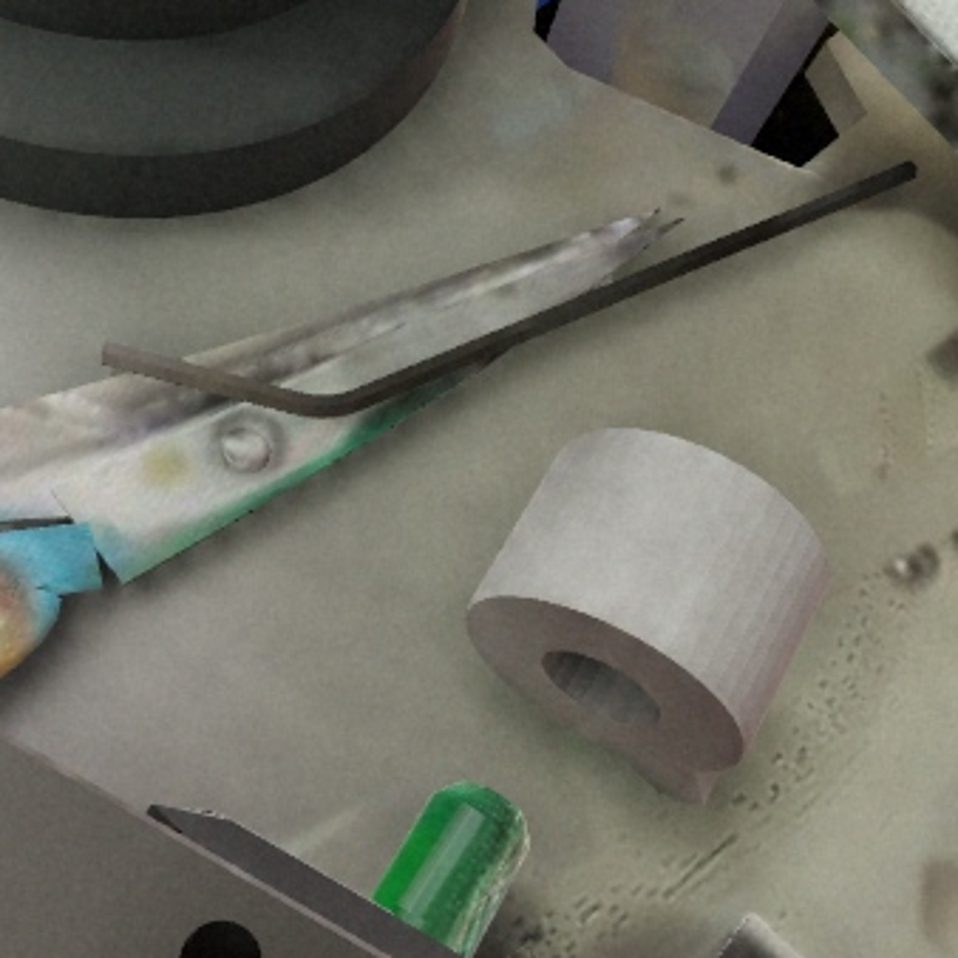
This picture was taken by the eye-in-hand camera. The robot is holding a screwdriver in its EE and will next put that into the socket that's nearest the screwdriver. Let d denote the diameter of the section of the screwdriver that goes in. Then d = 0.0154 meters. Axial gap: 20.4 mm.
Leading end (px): (494, 796)
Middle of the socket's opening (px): (600, 689)
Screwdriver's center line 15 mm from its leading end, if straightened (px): (440, 892)
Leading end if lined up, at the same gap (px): (532, 813)
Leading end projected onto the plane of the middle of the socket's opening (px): (562, 674)
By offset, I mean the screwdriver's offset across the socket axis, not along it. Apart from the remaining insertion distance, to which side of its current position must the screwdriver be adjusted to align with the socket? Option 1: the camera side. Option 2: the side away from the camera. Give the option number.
1
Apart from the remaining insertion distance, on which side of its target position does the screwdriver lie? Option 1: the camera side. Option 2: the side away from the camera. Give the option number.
2
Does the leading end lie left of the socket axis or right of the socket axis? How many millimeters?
Left, 6 mm
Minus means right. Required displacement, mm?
-6 mm
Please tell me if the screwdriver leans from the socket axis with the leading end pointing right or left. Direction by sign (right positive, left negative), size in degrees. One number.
0.0
